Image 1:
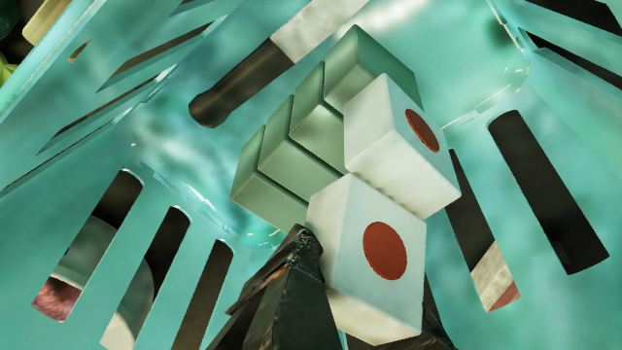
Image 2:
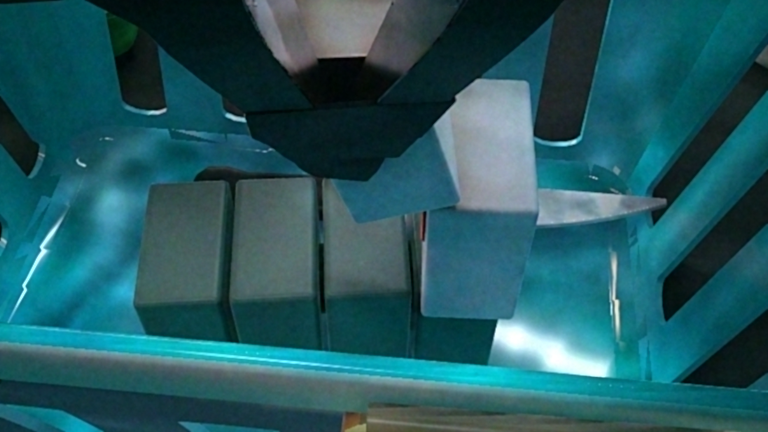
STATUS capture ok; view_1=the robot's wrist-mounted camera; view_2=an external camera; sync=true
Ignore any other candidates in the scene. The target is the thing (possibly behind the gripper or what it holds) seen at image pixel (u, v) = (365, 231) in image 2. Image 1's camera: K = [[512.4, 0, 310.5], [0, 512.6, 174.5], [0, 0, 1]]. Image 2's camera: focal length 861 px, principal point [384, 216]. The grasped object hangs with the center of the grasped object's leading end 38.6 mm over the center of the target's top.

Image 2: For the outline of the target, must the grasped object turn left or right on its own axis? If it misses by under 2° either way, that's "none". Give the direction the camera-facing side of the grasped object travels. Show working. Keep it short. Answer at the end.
Across its leading end, its midline runs from [352, 153] to [452, 131]
Matched to the target, that would run from [352, 153] to [452, 131]
So it's rolled about 0°
=> none
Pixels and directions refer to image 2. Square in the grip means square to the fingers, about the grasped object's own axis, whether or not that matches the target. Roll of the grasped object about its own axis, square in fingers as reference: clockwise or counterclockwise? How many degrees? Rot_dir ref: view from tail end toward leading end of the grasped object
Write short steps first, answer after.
Across its leading end, its midline runs from [352, 153] to [452, 131]
Square in the fingers, that would run from [352, 153] to [452, 131]
So it's rolled about 0°
=> 0°
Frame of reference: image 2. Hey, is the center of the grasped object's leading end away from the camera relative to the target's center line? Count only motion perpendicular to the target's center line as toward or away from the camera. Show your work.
Image 2: leading end at [402, 142], target at [365, 231]
Image 1: leading end at [369, 208], target at [338, 145]
Let g be the gap along the axis, d the offset away from image 2's camera, and s the offset to the right in image 2
s ≈ 7.6 mm
In image 2 it looks 17.2 mm out along the axis: 0.59 g + 0.81 d - 0.03 s = 17.2
In image 1 it looks 21.0 mm out along the axis: 0.56 g - 0.59 d - 0.58 s = 21.0
Solving: g = 38.5 mm, d = -6.5 mm
=> No
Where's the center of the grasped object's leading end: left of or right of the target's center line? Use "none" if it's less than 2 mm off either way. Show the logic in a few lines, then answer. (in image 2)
Leading end at [402, 142], target at [365, 231]
Gap along the axis ≈ 38.6 mm
Pushed straight on, it lands at [397, 255]
Its miss has a component of 32.5 px right
Scale that way ≈ 4.29 px/mm
Offset = 32.5 / 4.29 = 7.6 mm
=> Right
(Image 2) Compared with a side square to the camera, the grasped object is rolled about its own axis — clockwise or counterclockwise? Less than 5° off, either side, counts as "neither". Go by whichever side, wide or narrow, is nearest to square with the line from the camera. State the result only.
Clockwise
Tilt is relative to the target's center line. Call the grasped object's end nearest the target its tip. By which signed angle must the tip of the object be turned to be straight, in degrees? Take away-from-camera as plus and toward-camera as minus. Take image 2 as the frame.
-4°
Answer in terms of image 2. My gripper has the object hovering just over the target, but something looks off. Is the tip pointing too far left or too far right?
Too far right.
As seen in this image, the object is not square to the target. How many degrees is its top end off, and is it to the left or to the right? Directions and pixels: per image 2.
16 degrees, to the left
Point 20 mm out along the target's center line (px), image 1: [338, 176]
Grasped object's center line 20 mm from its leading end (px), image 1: [361, 261]
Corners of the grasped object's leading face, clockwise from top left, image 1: [309, 194], [349, 170], [428, 222], [385, 241]
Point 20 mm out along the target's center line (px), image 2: [364, 176]
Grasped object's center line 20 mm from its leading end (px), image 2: [373, 74]
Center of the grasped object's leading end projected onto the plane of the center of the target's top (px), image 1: [363, 144]
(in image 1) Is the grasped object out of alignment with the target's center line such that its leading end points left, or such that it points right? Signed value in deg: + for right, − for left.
9
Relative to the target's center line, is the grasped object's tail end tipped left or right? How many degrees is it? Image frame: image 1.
9° left
